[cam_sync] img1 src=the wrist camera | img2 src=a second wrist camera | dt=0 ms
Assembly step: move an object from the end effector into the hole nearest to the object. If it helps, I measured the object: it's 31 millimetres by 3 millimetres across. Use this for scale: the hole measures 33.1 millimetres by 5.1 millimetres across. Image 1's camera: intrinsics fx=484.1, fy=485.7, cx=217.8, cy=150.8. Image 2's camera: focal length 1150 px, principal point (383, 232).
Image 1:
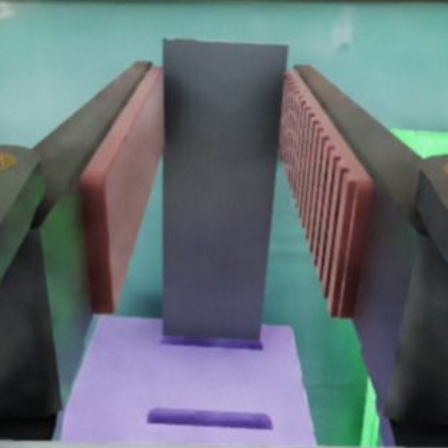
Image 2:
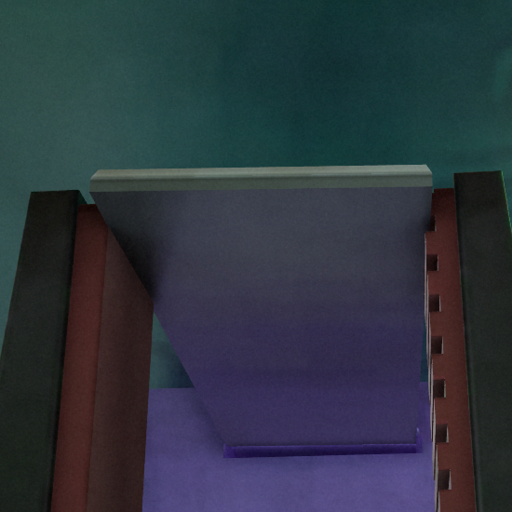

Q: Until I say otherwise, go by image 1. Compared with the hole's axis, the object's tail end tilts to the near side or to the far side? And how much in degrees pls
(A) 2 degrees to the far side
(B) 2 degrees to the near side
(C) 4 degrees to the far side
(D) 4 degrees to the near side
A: D
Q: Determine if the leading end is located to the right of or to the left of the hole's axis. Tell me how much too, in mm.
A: 0.2 mm left
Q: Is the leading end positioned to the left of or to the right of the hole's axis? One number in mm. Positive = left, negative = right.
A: 0.2
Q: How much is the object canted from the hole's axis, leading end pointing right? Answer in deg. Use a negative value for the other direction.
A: 1
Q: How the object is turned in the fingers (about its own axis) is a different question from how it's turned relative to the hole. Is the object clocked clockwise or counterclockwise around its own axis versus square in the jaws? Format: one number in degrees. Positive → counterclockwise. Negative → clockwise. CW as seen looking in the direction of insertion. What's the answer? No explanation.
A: -1
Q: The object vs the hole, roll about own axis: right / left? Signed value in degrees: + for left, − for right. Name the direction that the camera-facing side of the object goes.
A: 1
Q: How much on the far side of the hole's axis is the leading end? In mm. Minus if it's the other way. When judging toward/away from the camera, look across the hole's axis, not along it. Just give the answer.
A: -0.2
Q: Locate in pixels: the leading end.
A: (211, 334)
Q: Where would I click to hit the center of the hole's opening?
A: (211, 341)
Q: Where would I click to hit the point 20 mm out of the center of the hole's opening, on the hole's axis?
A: (215, 288)
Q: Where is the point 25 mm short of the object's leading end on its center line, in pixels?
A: (214, 269)
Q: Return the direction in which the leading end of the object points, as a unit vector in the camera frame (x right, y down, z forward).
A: [-0.04, 0.92, 0.38]
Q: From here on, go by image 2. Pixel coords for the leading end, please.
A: (321, 436)
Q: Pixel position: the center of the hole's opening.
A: (323, 440)
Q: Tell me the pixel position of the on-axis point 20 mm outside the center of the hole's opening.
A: (318, 398)
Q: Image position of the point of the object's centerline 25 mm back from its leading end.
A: (311, 392)
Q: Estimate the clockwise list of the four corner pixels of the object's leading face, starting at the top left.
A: (227, 429), (415, 426), (415, 443), (226, 446)
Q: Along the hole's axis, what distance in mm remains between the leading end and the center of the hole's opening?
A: 3.0 mm
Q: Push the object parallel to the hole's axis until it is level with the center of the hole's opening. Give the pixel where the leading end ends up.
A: (321, 442)
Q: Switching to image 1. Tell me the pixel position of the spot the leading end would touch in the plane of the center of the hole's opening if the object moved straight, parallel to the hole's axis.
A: (210, 342)
